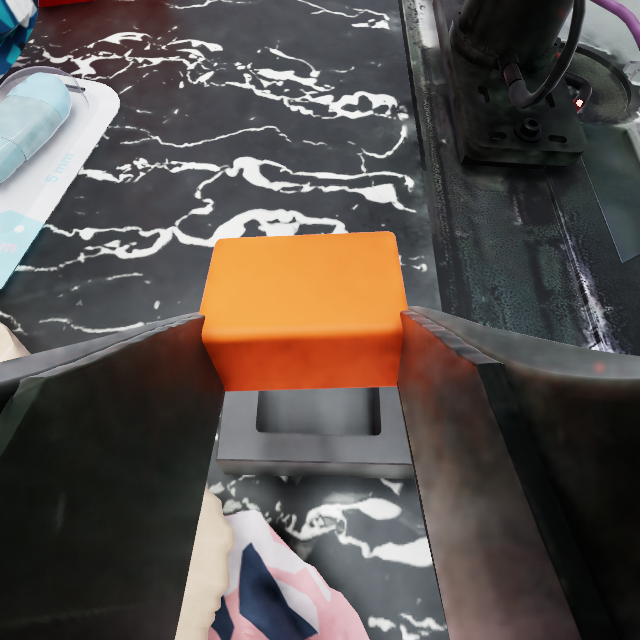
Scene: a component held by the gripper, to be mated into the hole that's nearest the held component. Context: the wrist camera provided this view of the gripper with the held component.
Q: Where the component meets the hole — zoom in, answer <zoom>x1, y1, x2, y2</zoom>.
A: <zoom>110, 250, 410, 550</zoom>
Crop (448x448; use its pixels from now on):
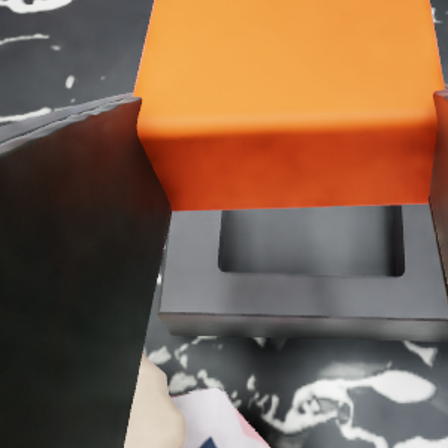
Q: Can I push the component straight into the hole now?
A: Not yet. Tilt the component's tail end 7° right and 11° towards the camera, pivoting on its leading end. Shift the component 4.9 mm right and 7.8 mm away from the camera. Then slide it straight in.
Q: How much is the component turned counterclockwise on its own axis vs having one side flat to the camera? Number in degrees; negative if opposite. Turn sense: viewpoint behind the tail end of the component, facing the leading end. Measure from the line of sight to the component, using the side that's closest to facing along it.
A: -6
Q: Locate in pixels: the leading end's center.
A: x=298, y=133
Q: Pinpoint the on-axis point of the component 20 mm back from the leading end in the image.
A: x=288, y=50
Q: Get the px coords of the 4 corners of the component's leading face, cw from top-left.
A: x=182, y=70, x=417, y=62, x=437, y=208, x=158, y=216
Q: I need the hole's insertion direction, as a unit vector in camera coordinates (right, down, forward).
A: [-0.06, 0.48, 0.87]
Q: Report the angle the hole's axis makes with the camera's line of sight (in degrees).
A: 20°
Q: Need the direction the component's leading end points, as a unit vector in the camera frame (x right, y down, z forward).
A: [0.05, 0.65, 0.76]
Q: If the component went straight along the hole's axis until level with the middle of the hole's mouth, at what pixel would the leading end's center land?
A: x=289, y=236
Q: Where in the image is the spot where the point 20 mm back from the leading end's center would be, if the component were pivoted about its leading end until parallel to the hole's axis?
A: x=303, y=71
